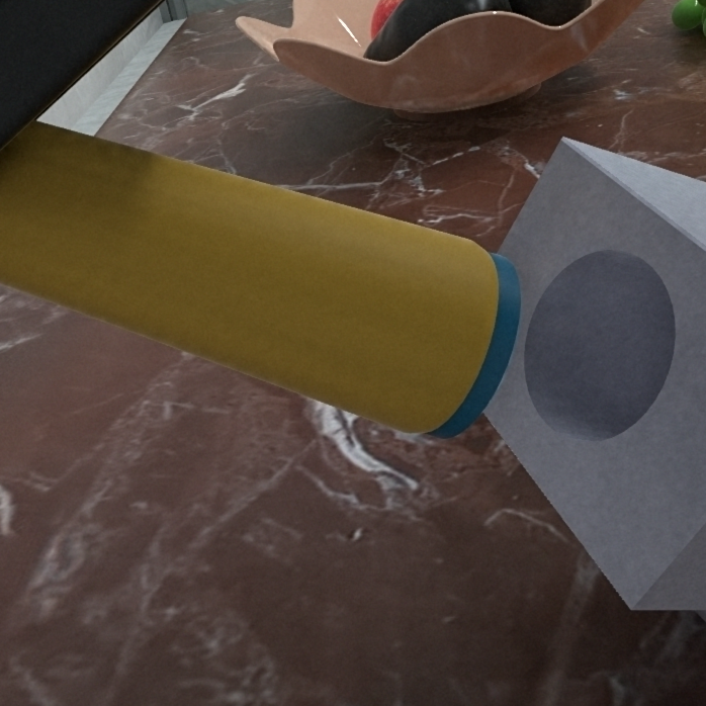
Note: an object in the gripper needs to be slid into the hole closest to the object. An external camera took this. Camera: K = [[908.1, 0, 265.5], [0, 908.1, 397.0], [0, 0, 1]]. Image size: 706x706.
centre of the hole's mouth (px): (592, 346)
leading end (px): (472, 348)
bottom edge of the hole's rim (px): (572, 440)
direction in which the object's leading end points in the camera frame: [0.93, 0.27, 0.24]
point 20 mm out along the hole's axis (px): (487, 326)
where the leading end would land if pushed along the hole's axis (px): (584, 367)

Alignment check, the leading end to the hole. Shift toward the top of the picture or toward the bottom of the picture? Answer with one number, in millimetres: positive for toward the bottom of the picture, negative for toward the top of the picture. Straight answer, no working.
-3.4

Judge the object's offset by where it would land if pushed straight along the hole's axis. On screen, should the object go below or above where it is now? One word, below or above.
above

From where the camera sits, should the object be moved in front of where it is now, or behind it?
in front

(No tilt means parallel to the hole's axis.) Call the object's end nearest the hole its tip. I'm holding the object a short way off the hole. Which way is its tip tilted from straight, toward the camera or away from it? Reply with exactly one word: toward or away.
toward

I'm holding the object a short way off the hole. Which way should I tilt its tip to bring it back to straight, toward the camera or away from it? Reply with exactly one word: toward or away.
away
